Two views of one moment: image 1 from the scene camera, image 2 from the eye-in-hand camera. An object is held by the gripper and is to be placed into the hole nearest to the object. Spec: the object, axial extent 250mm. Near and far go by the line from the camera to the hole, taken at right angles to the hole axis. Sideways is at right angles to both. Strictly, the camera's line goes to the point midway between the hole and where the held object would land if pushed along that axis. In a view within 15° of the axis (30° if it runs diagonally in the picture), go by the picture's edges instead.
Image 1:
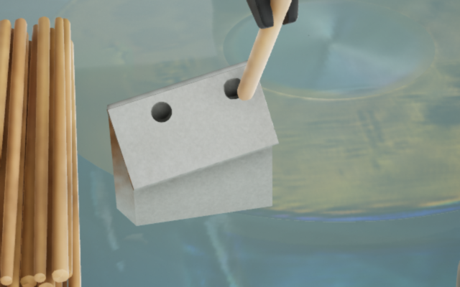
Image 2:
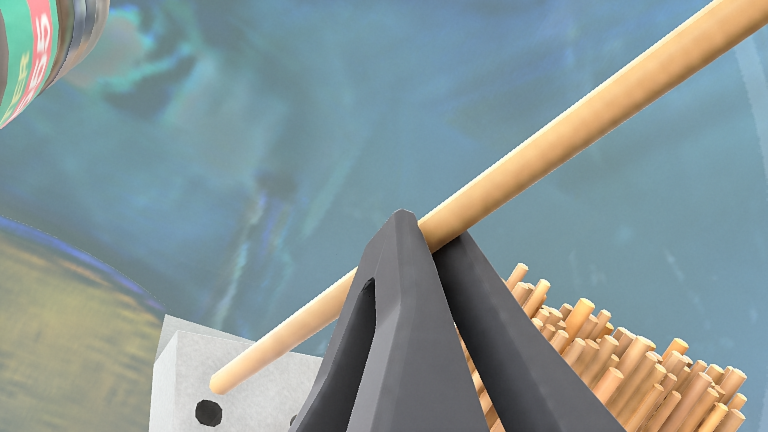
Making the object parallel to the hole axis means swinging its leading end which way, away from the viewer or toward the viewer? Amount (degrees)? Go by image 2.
16° toward
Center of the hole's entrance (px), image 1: (234, 88)
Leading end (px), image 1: (245, 93)
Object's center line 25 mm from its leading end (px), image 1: (249, 80)
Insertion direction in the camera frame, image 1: [-0.09, -0.12, 0.99]
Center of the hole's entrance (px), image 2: (208, 413)
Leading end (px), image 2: (219, 384)
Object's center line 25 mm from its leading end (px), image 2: (244, 366)
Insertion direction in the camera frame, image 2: [-0.51, 0.61, 0.61]
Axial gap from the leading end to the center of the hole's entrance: 16.5 mm
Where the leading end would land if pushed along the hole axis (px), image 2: (201, 407)
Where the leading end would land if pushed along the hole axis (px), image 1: (241, 90)

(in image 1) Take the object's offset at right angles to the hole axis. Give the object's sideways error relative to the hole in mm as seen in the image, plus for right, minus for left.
+3.2 mm

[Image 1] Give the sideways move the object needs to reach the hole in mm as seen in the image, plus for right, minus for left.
-3.2 mm

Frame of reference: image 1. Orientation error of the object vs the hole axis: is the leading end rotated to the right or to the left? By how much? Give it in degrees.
1° right

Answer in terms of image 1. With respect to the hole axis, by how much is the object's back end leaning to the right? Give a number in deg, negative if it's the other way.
-1
